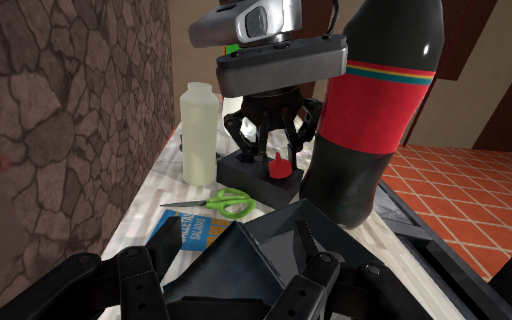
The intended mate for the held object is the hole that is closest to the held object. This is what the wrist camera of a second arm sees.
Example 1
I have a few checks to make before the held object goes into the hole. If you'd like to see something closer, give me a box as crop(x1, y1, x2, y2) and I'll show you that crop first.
crop(220, 120, 320, 220)
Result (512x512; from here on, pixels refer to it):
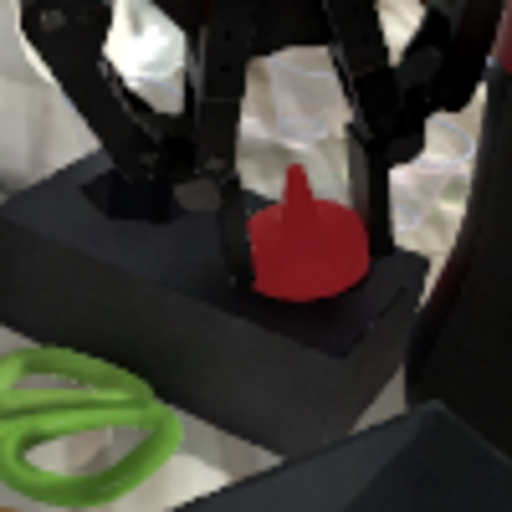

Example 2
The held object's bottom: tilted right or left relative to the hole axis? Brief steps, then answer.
Bottom at (305, 262)
30 mm back along its center line: (295, 179)
If it were straight, that would be at (322, 176)
The difference has a component of 25.2 px left
At about 3.38 px/mm, that's 25.2 / 3.38 = 7.5 mm
Its tail end leans asin(7.5 / 30) = 14° that way, so its bottom points right
=> Right

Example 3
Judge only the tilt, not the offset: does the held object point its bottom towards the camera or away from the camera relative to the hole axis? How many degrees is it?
5° away

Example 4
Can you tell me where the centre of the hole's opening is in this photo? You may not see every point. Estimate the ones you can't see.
(304, 259)

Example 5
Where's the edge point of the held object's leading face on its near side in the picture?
(299, 300)

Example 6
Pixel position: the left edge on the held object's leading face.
(242, 263)

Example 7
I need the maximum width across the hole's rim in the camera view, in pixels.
136

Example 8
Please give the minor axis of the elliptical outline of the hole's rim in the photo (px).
66

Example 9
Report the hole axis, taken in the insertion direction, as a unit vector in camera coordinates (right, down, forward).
[-0.12, 0.88, 0.47]

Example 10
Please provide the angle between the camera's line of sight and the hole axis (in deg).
60

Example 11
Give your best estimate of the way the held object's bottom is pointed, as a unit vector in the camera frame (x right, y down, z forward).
[0.15, 0.85, 0.50]

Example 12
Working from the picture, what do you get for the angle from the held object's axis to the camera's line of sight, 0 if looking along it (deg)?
56

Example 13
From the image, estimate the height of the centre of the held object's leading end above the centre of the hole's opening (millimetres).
6.4

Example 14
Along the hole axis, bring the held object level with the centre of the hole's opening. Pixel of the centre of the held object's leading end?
(302, 280)
